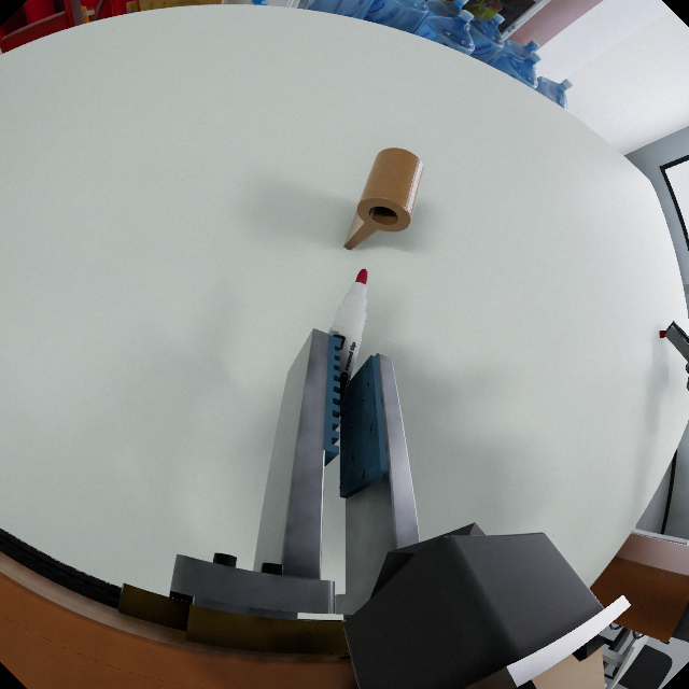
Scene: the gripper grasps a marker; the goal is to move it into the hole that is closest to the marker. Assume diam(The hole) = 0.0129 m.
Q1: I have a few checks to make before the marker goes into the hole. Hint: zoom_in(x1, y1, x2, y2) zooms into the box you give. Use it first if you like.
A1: zoom_in(220, 130, 440, 350)
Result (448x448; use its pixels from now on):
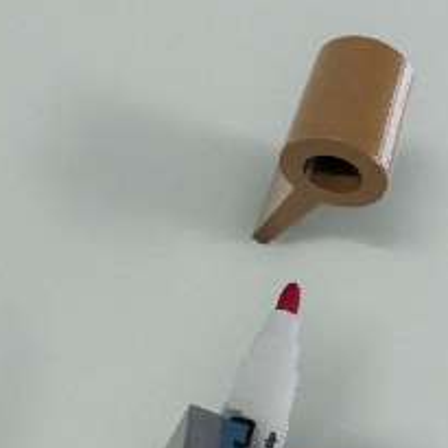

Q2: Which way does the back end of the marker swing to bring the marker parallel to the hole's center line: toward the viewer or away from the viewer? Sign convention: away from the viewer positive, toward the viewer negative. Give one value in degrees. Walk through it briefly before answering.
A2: If it were straight, the marker would be seen about 64° from end-on
It's seen about 63° from end-on
Its back end leans 64 - 63 = 1° toward the viewer, so its leading end points away from the viewer
Answer: 1

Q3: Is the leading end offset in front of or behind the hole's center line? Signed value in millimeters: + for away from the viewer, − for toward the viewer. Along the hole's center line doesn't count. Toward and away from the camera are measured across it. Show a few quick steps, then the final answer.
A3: Leading end at (294, 283), hole at (332, 174)
Gap along the axis ≈ 28.0 mm
Pushed straight in, it lands at (330, 169)
Its miss has a component of 4.4 px toward the viewer
Scale that way ≈ 2.74 px/mm
Offset = 4.4 / 2.74 = 1.6 mm
Answer: -1.6

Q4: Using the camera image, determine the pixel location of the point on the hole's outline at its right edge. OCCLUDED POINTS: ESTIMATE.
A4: (362, 184)

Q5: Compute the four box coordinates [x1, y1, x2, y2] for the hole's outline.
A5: [302, 155, 362, 193]

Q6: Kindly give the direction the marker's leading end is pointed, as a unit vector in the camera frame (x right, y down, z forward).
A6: [0.28, -0.93, 0.23]

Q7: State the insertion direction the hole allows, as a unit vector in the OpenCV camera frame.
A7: [0.29, -0.93, 0.20]

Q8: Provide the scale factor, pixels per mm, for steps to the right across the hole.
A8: 4.8

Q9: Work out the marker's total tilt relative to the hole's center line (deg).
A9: 2
